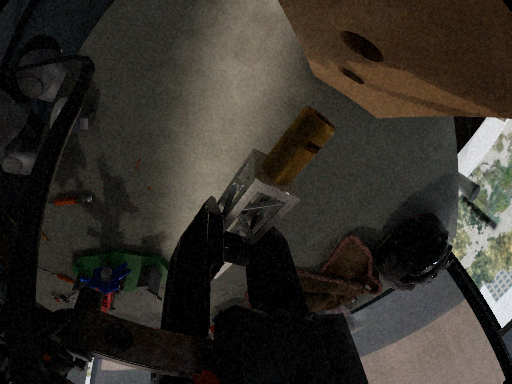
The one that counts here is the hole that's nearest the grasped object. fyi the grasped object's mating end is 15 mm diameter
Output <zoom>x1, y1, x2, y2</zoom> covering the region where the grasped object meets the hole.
<zoom>150, 0, 460, 310</zoom>
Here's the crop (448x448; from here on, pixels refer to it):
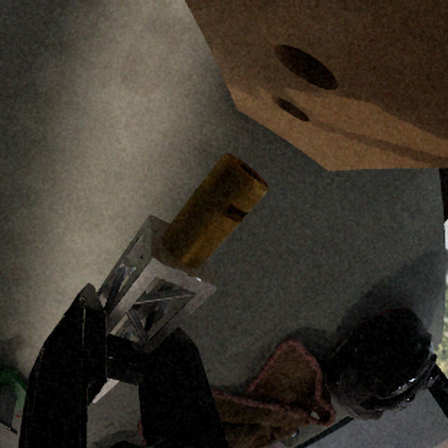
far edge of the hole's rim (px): (299, 77)
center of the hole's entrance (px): (305, 67)
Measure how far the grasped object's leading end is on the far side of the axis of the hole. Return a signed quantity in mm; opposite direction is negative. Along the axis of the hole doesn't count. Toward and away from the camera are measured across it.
2
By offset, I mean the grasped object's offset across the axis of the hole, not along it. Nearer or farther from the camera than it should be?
farther
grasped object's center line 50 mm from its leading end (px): (148, 290)
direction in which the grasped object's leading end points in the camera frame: [0.52, -0.64, -0.57]
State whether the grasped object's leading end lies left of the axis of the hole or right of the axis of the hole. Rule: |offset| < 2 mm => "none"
none
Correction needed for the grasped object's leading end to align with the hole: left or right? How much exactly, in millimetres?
left, 2 mm
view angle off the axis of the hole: 69 degrees
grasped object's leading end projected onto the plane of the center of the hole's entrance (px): (309, 73)
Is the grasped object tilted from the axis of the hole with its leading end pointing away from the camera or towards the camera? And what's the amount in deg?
towards, 8 degrees
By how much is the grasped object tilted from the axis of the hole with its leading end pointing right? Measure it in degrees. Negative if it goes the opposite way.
6
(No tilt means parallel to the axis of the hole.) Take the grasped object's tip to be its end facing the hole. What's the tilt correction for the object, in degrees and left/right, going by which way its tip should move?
6° left
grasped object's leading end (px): (248, 169)
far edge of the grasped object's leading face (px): (250, 166)
